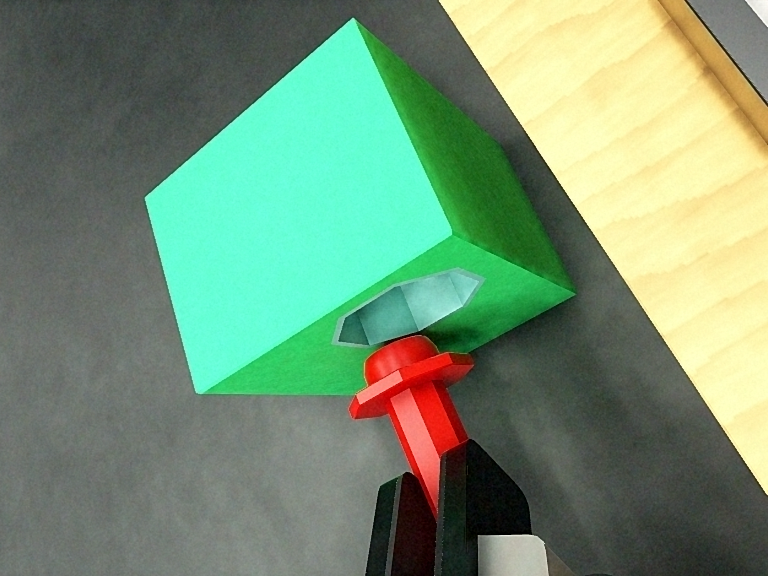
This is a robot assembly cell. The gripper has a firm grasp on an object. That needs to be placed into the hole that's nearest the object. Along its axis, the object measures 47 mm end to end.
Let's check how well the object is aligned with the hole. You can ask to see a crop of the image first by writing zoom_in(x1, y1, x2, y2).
zoom_in(260, 210, 530, 480)
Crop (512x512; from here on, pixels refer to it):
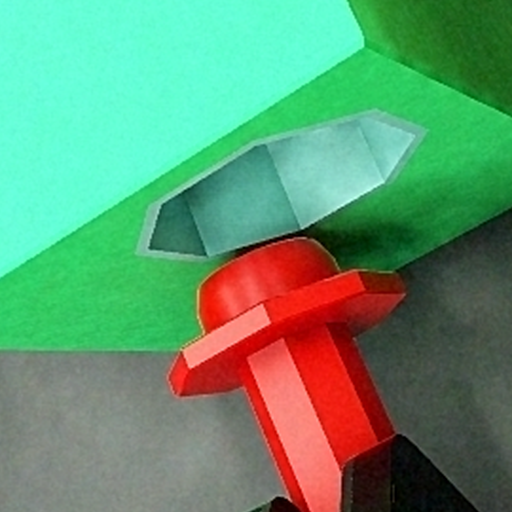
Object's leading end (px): (257, 266)
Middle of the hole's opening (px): (280, 192)
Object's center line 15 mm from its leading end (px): (306, 380)
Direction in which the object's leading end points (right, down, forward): [-0.38, -0.86, 0.34]
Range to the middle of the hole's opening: 13.8 cm
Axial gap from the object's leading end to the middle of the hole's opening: 2.3 mm
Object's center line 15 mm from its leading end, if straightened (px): (302, 381)
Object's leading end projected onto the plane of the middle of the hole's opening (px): (250, 249)

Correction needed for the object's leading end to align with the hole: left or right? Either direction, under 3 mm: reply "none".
Right

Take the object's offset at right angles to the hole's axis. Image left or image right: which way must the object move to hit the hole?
Image right

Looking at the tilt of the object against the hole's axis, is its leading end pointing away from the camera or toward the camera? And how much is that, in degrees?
1° toward

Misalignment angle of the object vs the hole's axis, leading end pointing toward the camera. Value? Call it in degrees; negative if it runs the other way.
1

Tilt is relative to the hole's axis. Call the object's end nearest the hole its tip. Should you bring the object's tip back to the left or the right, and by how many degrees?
The right, 2°

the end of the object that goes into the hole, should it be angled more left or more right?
right

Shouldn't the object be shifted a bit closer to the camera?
Yes

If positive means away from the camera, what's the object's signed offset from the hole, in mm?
+15.8 mm
